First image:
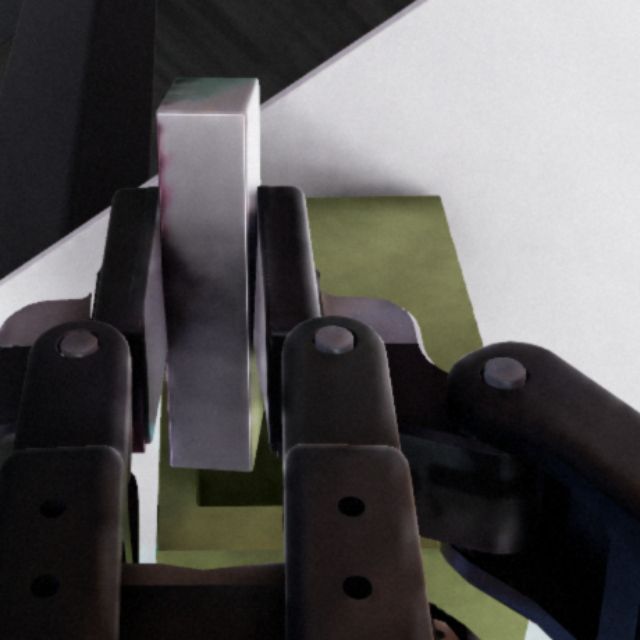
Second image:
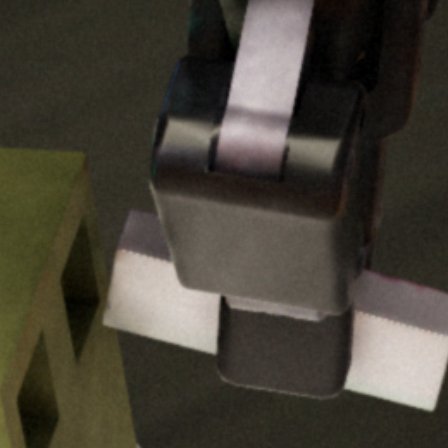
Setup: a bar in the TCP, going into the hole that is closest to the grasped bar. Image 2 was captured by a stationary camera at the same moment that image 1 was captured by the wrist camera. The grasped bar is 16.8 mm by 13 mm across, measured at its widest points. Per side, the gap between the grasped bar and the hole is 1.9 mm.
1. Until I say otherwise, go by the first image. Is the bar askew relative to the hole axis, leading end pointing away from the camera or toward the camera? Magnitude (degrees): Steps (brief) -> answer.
If it were straight, the bar would be seen about 40° from end-on
It's seen about 56° from end-on
Its back end leans 56 - 40 = 16° away from the camera, so its leading end points toward the camera
Answer: Toward, 16°

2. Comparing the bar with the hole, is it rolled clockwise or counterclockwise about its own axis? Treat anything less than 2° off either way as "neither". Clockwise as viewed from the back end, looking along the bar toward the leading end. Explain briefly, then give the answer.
Across its leading end, its midline runs from [178, 437] to [258, 442]
Matched to the hole, that would run from [178, 440] to [259, 439]
So it's rolled about 9° clockwise
Answer: Clockwise

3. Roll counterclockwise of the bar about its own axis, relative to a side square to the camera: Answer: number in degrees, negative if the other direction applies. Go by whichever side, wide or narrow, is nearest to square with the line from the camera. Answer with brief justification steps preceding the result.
Across its leading end, its midline runs from [178, 437] to [258, 442]
Square to the camera, that would run from [178, 440] to [258, 439]
So it's rolled about 9° clockwise
Answer: -9

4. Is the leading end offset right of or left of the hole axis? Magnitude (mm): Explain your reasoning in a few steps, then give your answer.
Leading end at [218, 440], hole at [247, 453]
Gap along the axis ≈ 5.2 mm
Pushed straight in, it lands at [219, 461]
Its miss has a component of 28.5 px left
Scale that way ≈ 6.14 px/mm
Offset = 28.5 / 6.14 = 4.6 mm
Answer: Left, 4.6 mm

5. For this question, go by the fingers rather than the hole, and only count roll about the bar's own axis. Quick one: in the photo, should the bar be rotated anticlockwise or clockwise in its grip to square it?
It should be rotated anticlockwise in its grip.

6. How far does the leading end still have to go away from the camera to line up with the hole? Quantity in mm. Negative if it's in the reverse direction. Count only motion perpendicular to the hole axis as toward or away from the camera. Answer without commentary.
+1.8

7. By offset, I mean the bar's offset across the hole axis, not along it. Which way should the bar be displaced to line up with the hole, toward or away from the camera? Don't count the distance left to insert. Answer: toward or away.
away

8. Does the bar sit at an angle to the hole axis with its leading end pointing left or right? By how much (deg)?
Right, 1°
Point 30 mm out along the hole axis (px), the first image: [246, 318]
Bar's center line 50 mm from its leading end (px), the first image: [209, 147]
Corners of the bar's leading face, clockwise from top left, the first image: [187, 408], [264, 413], [253, 475], [169, 468]
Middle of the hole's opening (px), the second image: [80, 290]
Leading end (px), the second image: [115, 266]
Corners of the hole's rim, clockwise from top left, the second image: [84, 212], [99, 300], [76, 367], [59, 278]
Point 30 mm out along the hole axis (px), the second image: [252, 301]
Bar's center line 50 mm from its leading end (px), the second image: [400, 340]
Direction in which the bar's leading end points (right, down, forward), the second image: [-0.96, -0.25, 0.08]
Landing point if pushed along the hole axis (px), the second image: [85, 264]
